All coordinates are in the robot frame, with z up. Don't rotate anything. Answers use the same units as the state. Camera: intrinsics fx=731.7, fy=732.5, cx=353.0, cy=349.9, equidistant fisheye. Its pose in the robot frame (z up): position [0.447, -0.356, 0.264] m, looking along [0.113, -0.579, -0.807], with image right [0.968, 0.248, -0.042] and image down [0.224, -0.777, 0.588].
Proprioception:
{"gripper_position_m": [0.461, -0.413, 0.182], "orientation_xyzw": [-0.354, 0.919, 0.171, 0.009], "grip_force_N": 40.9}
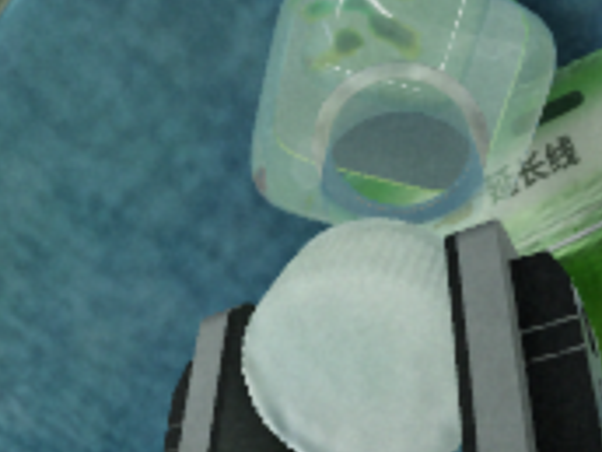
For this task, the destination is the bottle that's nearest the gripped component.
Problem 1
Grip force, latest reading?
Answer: 40.9 N

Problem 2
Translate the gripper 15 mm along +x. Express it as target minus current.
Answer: [0.015, 0.000, 0.000]

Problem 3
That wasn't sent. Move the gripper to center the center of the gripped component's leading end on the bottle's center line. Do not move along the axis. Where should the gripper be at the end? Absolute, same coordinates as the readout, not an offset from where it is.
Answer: [0.460, -0.399, 0.182]
